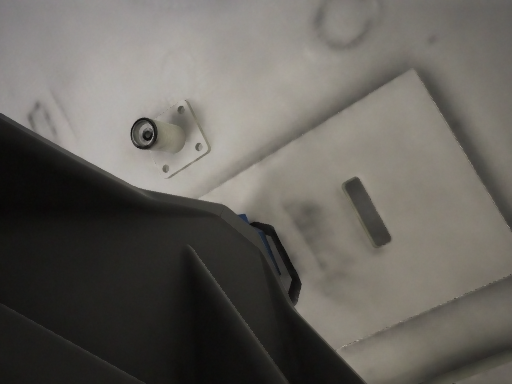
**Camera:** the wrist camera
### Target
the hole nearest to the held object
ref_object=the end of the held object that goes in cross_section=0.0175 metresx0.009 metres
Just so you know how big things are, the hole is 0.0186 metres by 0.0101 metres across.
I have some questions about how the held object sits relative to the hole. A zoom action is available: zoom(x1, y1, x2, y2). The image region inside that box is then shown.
zoom(210, 170, 380, 340)
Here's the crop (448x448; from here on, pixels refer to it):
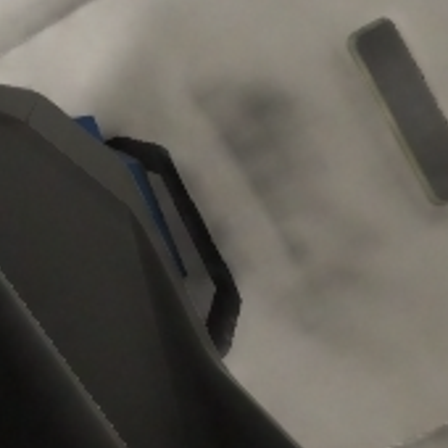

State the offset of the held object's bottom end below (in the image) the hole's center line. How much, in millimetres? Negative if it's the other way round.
-2.2

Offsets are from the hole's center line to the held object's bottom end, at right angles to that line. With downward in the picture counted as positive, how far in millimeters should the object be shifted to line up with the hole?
+2.2 mm

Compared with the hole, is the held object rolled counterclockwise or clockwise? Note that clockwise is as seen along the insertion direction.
clockwise

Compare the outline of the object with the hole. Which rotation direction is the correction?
Counterclockwise
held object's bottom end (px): (122, 235)
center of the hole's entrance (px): (144, 253)
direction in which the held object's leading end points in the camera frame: [0.36, -0.01, 0.93]
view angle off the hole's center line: 23.0°
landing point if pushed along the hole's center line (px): (139, 230)
